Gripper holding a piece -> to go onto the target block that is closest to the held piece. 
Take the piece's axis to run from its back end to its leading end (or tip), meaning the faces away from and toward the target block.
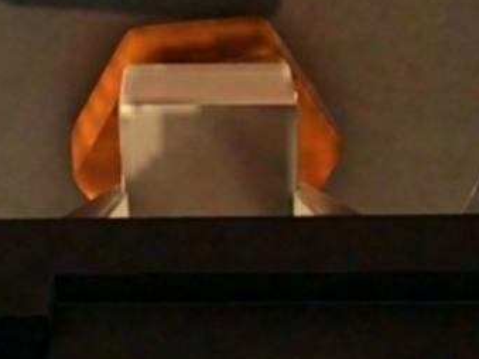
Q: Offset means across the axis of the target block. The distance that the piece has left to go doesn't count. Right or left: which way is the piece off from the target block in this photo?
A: It's off to the left.

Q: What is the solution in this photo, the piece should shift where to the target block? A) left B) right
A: B

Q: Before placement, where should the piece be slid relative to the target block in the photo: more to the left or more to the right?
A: It should be slid more to the right.

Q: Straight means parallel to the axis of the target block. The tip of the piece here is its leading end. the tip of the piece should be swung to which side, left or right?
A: left

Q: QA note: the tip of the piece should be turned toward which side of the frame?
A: Left

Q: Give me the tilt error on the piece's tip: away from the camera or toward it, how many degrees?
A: Away from the camera, 8.3°

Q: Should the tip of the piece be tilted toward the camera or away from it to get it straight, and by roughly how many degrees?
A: Toward the camera, 8.3°
